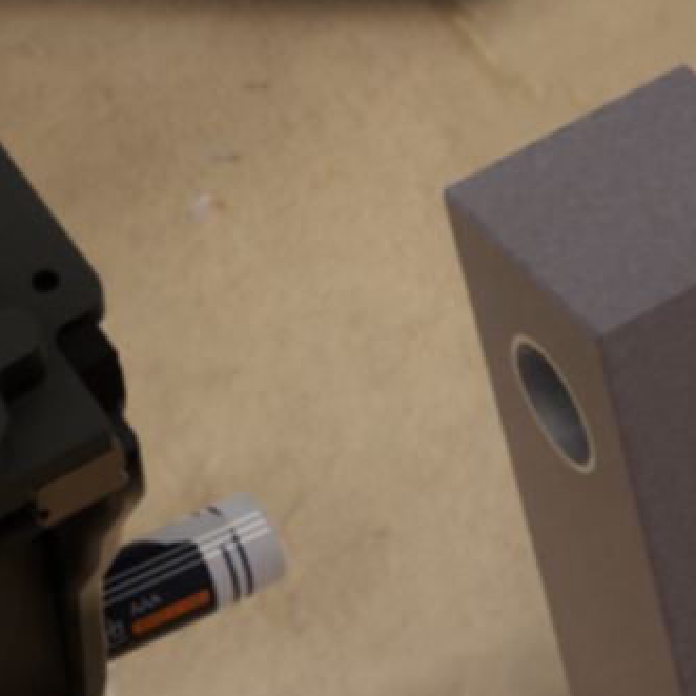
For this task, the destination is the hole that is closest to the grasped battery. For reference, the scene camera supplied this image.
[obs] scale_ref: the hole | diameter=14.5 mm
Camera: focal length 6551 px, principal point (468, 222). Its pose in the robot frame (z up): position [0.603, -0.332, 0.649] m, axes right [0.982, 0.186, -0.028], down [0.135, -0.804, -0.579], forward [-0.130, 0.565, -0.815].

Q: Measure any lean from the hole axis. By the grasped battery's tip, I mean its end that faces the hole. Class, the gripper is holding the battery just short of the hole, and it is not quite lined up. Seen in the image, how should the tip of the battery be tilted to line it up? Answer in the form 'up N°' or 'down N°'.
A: up 3°

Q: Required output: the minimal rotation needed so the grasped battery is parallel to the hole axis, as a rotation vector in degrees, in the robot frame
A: [4, -4, 1]

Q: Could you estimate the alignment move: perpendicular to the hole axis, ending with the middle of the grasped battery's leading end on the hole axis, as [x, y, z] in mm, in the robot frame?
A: [3.7, -4.0, 5.1]

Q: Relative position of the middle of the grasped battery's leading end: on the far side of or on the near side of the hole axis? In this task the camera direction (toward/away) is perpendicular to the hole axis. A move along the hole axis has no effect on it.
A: far side

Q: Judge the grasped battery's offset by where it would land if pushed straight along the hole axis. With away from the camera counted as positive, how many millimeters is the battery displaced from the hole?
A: 7.2 mm

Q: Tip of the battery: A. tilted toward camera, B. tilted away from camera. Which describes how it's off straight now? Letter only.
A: B

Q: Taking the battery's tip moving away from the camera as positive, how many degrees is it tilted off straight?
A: 4°

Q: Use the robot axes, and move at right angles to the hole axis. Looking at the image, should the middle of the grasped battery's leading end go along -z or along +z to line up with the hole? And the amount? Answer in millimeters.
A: 5.1 mm +z

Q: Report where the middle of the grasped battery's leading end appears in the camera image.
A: (264, 535)

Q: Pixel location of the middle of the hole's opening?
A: (552, 404)

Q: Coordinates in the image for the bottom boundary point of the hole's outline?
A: (585, 465)

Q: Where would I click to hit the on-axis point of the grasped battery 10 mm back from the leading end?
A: (181, 573)

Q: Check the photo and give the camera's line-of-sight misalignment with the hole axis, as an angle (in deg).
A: 73

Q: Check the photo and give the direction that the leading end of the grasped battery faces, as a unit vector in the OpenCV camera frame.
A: [0.85, -0.38, 0.35]

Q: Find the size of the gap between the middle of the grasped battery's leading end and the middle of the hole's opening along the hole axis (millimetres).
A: 32.4

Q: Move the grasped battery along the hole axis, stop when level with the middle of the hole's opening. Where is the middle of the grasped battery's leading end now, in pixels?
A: (526, 395)
